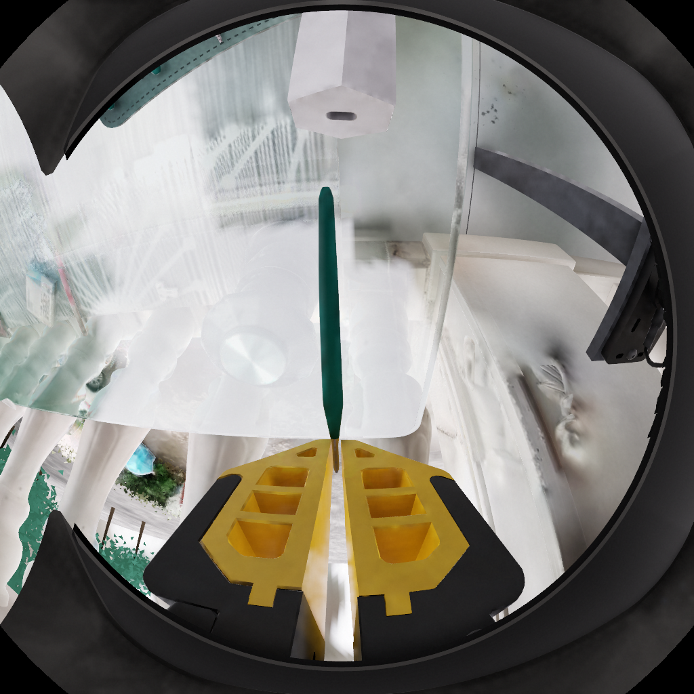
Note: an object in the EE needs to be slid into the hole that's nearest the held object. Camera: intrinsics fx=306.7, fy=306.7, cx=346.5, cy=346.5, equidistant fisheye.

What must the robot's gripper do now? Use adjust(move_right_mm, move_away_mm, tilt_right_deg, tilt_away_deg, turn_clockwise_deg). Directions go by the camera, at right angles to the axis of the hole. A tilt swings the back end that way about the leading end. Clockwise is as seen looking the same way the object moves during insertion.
adjust(2.6, -4.7, -5, -6, 0)
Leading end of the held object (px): [325, 187]
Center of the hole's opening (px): [341, 116]
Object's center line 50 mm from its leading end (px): [332, 375]
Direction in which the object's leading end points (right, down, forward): [-0.03, -0.94, -0.33]
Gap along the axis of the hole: 18.5 mm
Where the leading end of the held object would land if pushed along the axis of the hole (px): [330, 123]
